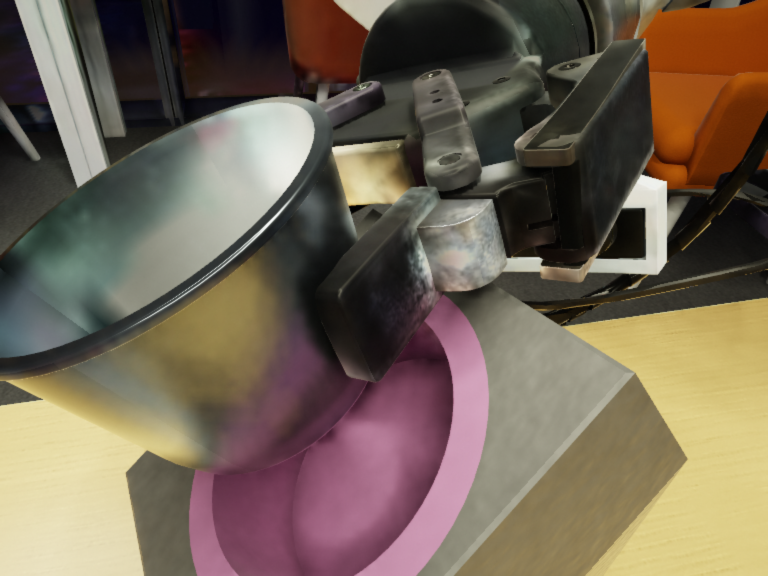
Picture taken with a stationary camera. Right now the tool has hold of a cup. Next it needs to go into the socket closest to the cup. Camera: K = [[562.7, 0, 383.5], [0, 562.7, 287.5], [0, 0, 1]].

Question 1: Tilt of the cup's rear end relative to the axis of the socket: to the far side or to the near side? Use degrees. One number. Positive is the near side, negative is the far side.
4
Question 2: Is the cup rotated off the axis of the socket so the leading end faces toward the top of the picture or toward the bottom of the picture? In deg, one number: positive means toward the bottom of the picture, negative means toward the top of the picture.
13
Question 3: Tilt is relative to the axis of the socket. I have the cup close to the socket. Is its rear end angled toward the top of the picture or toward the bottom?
Top
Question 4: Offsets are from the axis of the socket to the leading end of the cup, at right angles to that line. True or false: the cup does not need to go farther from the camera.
True
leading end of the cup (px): (276, 372)
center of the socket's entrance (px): (321, 429)
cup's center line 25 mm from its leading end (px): (221, 304)
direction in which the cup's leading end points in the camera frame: [0.38, 0.70, 0.60]
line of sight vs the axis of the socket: 48 degrees
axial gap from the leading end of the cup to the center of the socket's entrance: 10.4 mm
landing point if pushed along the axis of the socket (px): (303, 390)
